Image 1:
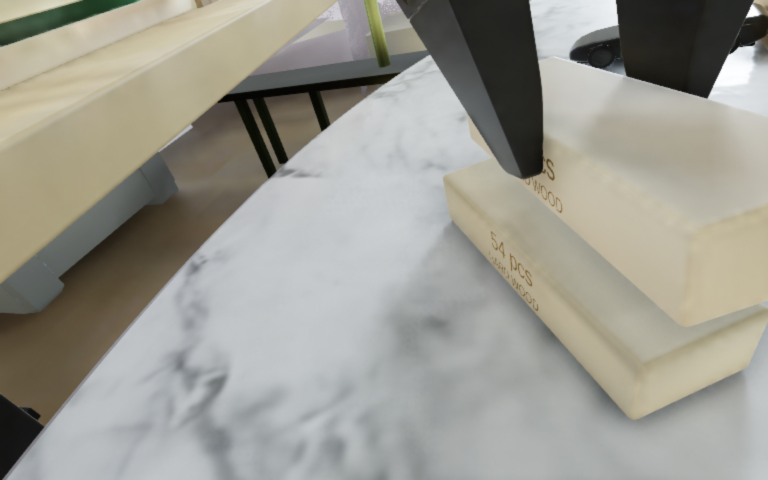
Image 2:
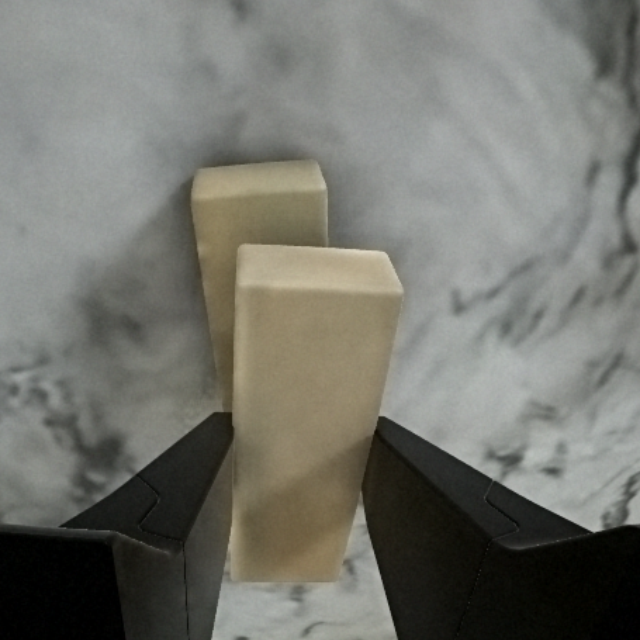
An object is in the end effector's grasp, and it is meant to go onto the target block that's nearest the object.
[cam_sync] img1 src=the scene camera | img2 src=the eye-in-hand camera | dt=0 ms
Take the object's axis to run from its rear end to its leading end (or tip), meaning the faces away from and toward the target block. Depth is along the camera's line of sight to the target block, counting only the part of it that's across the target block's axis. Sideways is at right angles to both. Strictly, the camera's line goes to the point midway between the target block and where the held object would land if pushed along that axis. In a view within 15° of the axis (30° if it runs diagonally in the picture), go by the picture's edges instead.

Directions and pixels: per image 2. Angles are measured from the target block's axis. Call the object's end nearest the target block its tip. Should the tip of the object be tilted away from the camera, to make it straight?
No
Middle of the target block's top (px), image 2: [272, 356]
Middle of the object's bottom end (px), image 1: [596, 179]
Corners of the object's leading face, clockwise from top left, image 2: [237, 241], [387, 249], [332, 535], [231, 533]
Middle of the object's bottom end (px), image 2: [295, 418]
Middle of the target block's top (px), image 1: [558, 220]
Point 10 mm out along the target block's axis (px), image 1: [558, 182]
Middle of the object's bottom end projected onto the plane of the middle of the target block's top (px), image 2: [291, 378]
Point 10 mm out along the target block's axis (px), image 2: [274, 388]
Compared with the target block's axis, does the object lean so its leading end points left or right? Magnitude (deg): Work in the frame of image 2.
0.8° right
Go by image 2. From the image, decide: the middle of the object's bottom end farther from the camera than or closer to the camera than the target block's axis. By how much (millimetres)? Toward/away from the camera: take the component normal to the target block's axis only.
6.6 mm farther
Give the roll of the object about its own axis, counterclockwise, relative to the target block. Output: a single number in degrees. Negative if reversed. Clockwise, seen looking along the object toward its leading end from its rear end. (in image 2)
-7.1
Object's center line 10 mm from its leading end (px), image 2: [298, 453]
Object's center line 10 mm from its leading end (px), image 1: [596, 130]
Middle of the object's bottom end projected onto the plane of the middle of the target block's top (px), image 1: [593, 229]
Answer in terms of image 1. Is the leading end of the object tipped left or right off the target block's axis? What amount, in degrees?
2.9° right
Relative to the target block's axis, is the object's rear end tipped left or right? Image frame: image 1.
Left
